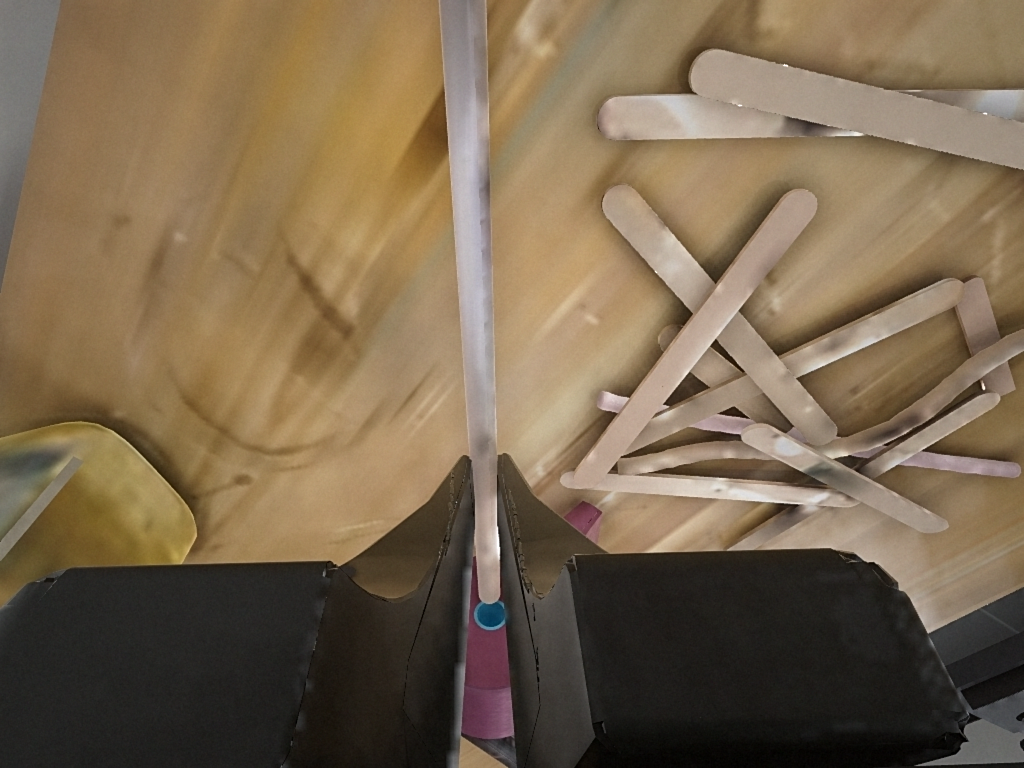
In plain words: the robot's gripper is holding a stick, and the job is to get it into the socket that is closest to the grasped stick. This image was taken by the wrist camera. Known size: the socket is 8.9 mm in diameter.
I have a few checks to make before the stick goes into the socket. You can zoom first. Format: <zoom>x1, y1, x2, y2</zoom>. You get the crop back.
<zoom>430, 510, 580, 660</zoom>
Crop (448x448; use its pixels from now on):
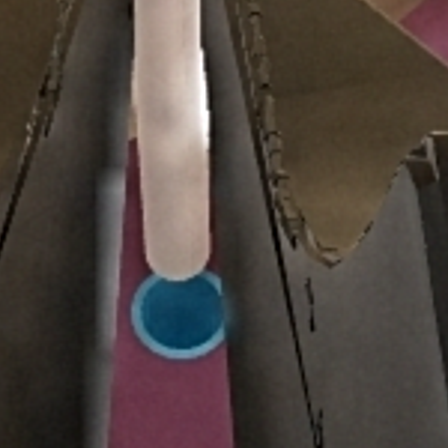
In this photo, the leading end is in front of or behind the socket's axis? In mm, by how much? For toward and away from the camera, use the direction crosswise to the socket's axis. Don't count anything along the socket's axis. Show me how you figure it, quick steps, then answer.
Leading end at (177, 252), socket at (182, 310)
Gap along the axis ≈ 2.9 mm
Pushed straight in, it lands at (178, 267)
Its miss has a component of 42.9 px away from the viewer
Scale that way ≈ 8.41 px/mm
Offset = 42.9 / 8.41 = 5.1 mm
=> behind, 5.1 mm
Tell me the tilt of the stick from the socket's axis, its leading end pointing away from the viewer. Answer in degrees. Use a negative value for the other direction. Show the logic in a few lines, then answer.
If it were straight, the stick would be seen about 33° from end-on
It's seen about 31° from end-on
Its rear end leans 33 - 31 = 2° toward the viewer, so its leading end points away from the viewer
=> 2
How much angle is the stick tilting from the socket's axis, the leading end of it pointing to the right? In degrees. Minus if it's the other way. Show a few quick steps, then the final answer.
Leading end at (177, 252)
30 mm back along its center line: (170, 85)
If it were straight, that would be at (174, 76)
The difference has a component of 4.3 px to the left
At about 10.21 px/mm, that's 4.3 / 10.21 = 0.4 mm
Its rear end leans asin(0.4 / 30) = 1° that way, so its leading end points to the right
=> 1
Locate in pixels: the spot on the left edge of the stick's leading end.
(145, 254)
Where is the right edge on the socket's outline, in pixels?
(224, 308)
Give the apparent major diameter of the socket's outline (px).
84 px
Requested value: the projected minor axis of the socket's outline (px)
77 px
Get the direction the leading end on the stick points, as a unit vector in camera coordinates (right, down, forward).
[0.00, 0.78, 0.62]
